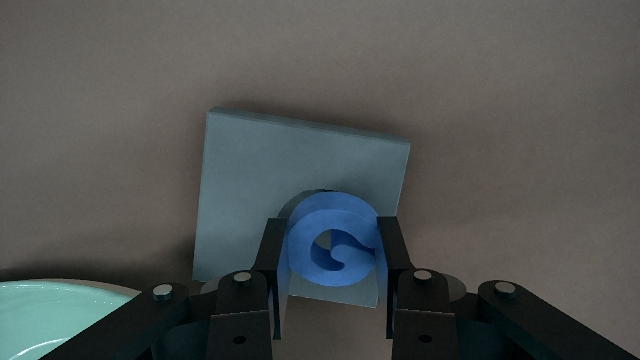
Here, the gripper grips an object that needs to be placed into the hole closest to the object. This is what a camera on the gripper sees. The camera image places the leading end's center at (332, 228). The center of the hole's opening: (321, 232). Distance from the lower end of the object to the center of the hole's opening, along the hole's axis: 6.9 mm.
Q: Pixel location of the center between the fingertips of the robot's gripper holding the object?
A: (332, 243)

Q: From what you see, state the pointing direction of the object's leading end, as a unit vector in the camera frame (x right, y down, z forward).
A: [0.02, -0.47, 0.88]

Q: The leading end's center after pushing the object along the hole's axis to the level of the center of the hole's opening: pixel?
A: (332, 221)

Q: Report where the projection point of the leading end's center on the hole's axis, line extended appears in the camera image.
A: (321, 240)

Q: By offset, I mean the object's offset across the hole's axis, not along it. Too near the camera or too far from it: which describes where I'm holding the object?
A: Too near the camera.

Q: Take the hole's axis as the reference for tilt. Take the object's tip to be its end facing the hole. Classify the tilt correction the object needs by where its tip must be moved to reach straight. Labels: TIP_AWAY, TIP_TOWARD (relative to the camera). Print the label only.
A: TIP_AWAY

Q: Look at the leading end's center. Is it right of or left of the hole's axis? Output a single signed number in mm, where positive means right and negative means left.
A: 3.8

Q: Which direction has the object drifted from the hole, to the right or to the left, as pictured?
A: It has drifted to the right.
